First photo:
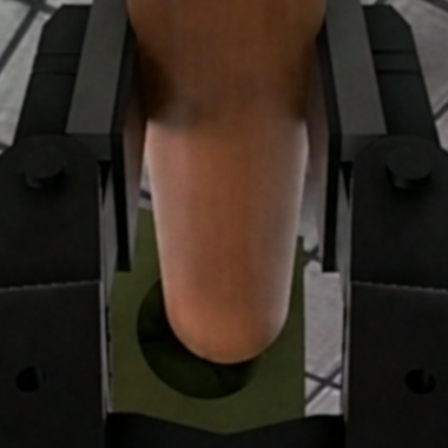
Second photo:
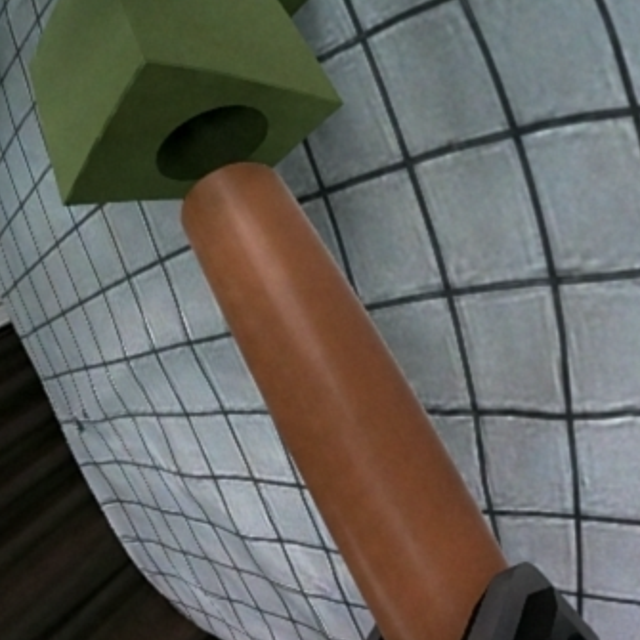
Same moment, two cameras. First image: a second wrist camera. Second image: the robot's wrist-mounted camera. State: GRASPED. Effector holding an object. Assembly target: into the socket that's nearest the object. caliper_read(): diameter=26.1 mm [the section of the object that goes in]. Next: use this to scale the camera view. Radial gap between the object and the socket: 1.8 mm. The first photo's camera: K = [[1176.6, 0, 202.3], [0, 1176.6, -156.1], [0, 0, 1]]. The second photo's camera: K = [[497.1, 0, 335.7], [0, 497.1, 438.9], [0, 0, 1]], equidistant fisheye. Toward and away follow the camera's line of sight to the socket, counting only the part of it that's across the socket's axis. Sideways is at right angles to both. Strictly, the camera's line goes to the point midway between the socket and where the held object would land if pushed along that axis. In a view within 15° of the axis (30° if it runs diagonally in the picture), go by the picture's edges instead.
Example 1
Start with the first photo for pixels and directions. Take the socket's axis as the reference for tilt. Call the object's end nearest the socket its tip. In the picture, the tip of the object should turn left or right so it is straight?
left

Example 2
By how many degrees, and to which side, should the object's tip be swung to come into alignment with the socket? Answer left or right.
9 degrees, left

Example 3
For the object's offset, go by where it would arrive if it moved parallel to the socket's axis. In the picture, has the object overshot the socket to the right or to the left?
It has overshot to the right.

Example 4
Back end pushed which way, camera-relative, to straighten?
Away from the camera.

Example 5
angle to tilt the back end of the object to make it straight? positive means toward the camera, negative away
-14°
